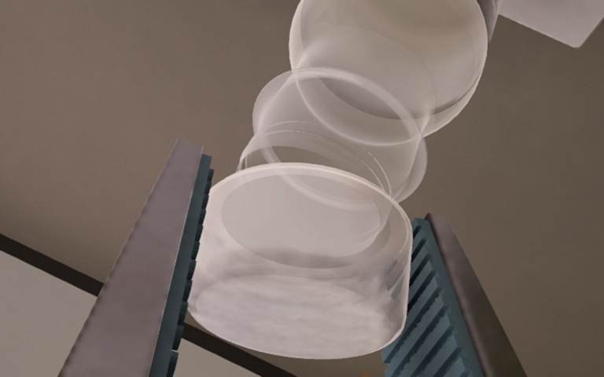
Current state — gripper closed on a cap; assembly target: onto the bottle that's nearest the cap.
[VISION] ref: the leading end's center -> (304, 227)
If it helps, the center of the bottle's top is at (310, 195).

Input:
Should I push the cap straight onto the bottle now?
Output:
Not yet. Tilt the cap's rear end 15.4 degrees left, pivoting on its leading end. Shift the cap 1.9 mm left. Then push it straight on.
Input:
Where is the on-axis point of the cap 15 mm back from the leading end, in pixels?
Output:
(295, 295)
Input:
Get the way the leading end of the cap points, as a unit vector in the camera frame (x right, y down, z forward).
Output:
[0.11, -0.80, 0.60]
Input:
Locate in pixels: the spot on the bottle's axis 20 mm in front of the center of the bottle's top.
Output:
(272, 269)
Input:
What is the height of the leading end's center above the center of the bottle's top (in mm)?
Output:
8.1
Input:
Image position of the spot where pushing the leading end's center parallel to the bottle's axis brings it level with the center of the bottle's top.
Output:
(318, 199)
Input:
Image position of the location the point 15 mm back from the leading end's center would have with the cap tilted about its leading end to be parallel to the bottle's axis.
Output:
(275, 287)
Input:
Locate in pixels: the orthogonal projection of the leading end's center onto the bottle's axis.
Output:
(296, 223)
